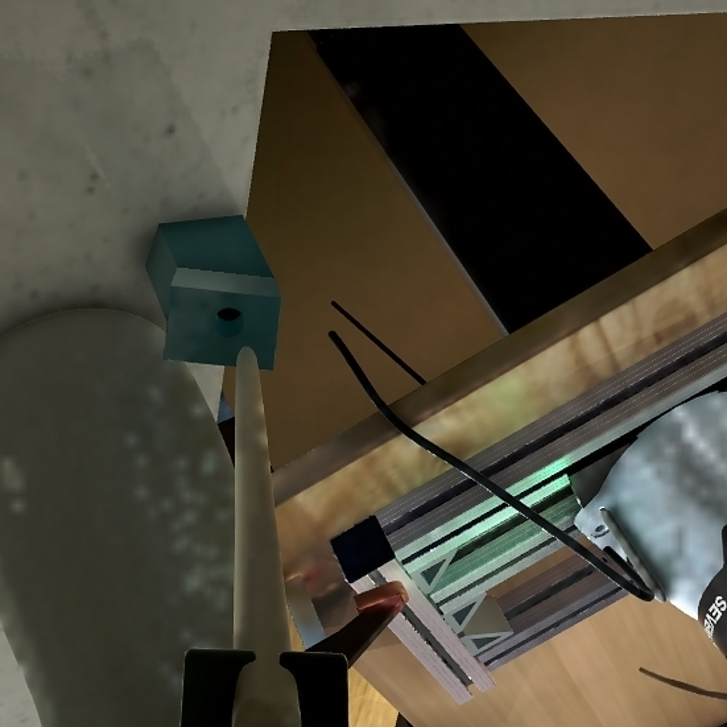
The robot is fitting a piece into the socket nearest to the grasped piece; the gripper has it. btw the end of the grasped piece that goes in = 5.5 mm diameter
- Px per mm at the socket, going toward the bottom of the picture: 3.7
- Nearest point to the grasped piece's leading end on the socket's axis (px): [229, 323]
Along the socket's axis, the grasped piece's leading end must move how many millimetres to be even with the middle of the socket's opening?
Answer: Hard to tell from nearly end-on: probably 0 to 10 mm. A side view would help.
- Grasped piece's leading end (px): [246, 350]
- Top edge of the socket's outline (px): [228, 307]
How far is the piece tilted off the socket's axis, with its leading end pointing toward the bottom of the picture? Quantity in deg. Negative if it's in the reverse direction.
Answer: +0.4
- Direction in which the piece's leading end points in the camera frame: [-0.05, -0.18, 0.98]
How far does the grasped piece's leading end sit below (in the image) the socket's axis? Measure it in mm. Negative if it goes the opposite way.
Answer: +7.3
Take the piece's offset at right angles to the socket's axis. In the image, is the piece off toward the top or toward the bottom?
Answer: Bottom
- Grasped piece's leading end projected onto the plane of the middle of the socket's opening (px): [246, 349]
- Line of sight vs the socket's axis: 8.6°
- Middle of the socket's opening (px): [229, 322]
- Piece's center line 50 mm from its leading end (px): [248, 387]
